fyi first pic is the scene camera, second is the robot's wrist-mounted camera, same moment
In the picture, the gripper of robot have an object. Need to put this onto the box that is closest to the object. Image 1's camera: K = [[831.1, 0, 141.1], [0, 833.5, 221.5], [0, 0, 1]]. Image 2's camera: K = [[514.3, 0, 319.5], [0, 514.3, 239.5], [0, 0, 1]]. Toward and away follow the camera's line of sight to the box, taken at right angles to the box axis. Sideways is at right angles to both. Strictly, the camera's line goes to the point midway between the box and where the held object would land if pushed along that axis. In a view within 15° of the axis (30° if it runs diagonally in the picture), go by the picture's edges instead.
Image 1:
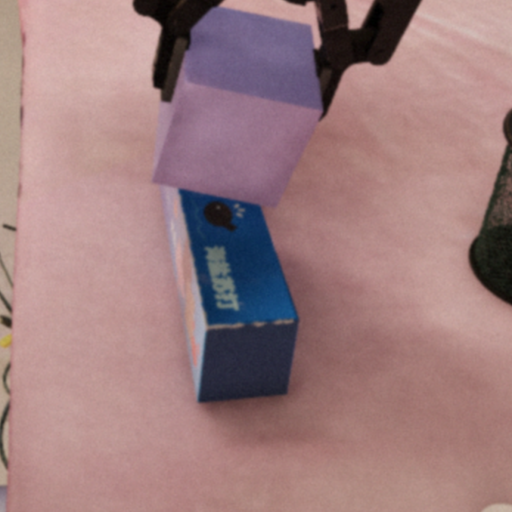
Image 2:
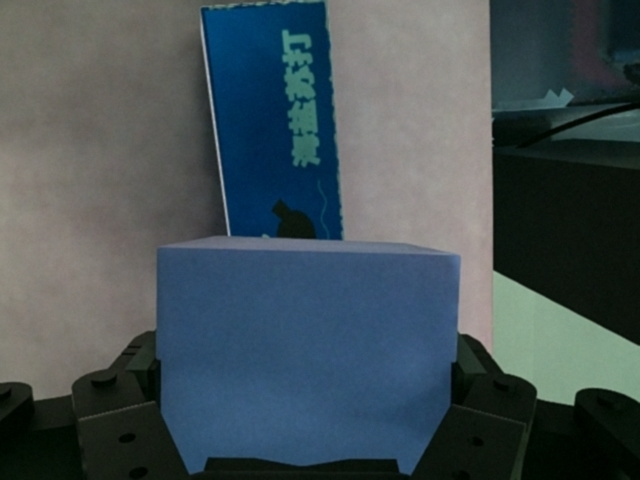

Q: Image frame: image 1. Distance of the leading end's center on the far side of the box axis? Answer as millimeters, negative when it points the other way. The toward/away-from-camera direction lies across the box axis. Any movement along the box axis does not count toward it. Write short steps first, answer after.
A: Image 1: leading end at (215, 151), box at (217, 193)
Image 2: leading end at (308, 335), box at (294, 286)
Let g be the gap along the axis, d the offset away from image 1's camera, and s the offset to the right in image 1
s ≈ -2.9 mm
In image 1 it looks 23.5 mm out along the axis: 0.82 g + 0.57 d = 23.5
In image 2 it looks -4.3 mm across the axis (right is positive): -0.54 d - 0.84 s = -4.3
Solving: g = 20.0 mm, d = 12.5 mm
Final answer: 12.5
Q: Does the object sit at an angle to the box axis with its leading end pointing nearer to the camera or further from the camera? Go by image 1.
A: Further
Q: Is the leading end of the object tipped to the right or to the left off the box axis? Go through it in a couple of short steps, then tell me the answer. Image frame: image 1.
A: Leading end at (215, 151)
50 mm back along its center line: (241, 83)
If it were straight, that would be at (220, 71)
The difference has a component of 21.2 px to the right
At about 1.91 px/mm, that's 21.2 / 1.91 = 11.1 mm
Its tail end leans asin(11.1 / 50) = 13° that way, so its leading end points to the left
Final answer: Left
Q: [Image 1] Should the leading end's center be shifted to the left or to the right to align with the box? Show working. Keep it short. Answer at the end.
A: Leading end at (215, 151), box at (217, 193)
Gap along the axis ≈ 20.0 mm
Pushed straight on, it lands at (213, 181)
Its miss has a component of 5.0 px to the left
Scale that way ≈ 1.75 px/mm
Offset = 5.0 / 1.75 = 2.9 mm
Final answer: Right
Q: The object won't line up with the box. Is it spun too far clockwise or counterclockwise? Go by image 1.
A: It's spun 8° too far clockwise.
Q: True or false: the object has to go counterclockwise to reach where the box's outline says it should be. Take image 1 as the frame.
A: True.
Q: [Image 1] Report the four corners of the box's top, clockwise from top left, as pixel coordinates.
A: (158, 104), (226, 101), (300, 319), (205, 325)
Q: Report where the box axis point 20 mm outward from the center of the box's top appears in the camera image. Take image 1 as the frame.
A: (219, 164)
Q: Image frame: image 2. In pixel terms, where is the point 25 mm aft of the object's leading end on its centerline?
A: (307, 352)
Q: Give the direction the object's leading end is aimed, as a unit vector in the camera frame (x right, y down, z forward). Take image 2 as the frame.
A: [-0.01, -0.03, 1.00]
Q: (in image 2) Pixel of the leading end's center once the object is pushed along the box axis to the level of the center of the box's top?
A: (298, 315)
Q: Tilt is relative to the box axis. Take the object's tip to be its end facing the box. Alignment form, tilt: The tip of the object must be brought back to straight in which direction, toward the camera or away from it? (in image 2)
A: The tip must be brought back 15° toward the camera.
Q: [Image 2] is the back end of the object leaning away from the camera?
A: no
